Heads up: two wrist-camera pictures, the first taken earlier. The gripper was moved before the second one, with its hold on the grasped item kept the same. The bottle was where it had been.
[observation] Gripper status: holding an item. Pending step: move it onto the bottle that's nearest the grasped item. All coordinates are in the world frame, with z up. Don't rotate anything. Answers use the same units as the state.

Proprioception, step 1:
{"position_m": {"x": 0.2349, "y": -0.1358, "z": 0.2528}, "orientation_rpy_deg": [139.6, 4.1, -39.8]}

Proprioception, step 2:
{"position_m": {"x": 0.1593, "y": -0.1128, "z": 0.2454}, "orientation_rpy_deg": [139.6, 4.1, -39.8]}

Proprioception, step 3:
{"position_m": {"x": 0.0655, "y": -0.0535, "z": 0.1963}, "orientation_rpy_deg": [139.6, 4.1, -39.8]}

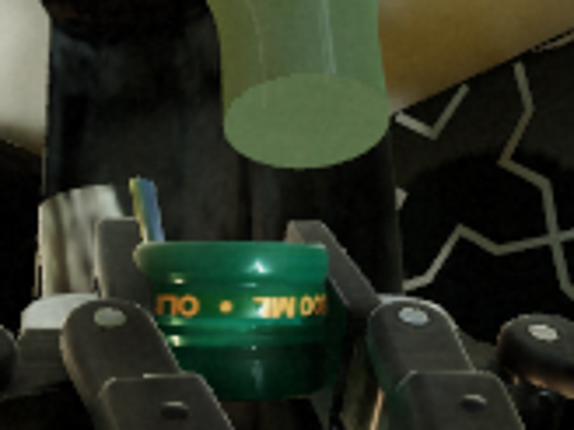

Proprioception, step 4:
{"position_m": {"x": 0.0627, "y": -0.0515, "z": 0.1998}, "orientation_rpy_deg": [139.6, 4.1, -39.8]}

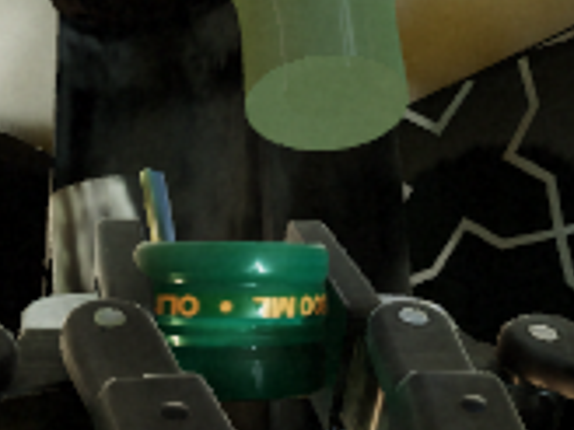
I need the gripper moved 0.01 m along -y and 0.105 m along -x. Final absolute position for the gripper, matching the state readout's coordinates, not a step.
{"x": -0.0423, "y": -0.0615, "z": 0.1998}
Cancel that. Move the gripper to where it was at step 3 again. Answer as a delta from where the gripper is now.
{"x": 0.0028, "y": -0.0020, "z": -0.0035}
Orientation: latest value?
[139.6, 4.1, -39.8]
